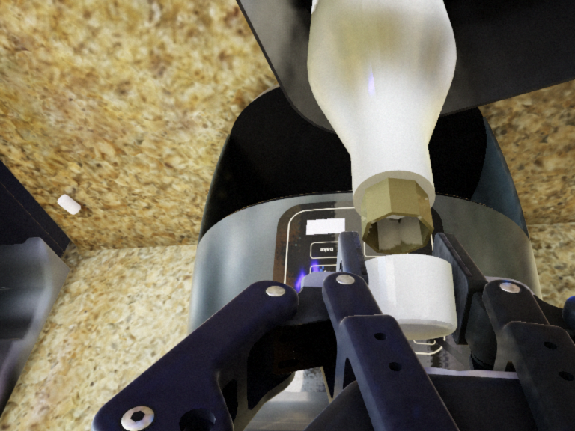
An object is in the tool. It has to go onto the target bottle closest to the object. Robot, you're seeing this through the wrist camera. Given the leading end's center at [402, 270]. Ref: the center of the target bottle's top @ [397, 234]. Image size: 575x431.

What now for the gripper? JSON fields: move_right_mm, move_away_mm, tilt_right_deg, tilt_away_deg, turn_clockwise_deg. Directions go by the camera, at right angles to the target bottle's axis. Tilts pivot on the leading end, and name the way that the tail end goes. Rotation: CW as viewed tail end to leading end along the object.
{"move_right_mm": -0.3, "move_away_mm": 2.7, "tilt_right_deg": 2, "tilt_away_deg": -15, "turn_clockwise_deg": 0}
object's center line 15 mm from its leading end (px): [405, 316]
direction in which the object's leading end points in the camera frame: [0.04, -0.90, 0.43]
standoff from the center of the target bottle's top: 17.5 mm
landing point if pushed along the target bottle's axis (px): [397, 229]
